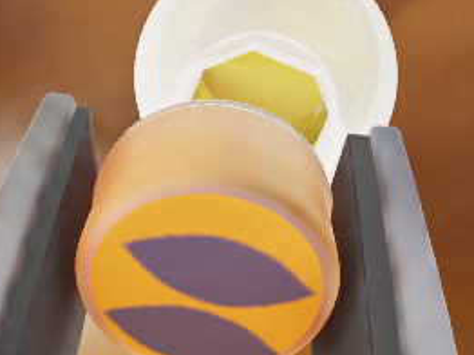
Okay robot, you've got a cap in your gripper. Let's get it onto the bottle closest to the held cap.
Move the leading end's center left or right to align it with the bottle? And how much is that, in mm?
2.7 mm right
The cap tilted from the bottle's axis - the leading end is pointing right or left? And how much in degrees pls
6° left
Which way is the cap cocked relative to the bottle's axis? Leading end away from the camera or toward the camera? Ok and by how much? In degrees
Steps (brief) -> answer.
Leading end at (213, 207)
10 mm back along its center line: (209, 246)
If it were straight, that would be at (203, 236)
The difference has a component of 8.7 px away from the camera
At about 6.84 px/mm, that's 8.7 / 6.84 = 1.3 mm
Its back end leans asin(1.3 / 10) = 7° that way, so its leading end points toward the camera
So: 7° toward
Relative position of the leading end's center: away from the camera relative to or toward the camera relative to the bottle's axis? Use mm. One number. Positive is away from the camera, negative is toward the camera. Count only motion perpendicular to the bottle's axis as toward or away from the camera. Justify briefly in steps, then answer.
Leading end at (213, 207), bottle at (252, 136)
Gap along the axis ≈ 5.7 mm
Pushed straight on, it lands at (217, 194)
Its miss has a component of 65.1 px away from the camera
Scale that way ≈ 6.23 px/mm
Offset = 65.1 / 6.23 = 10.4 mm
So: 10.4
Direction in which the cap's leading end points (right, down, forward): [0.04, -0.24, 0.97]
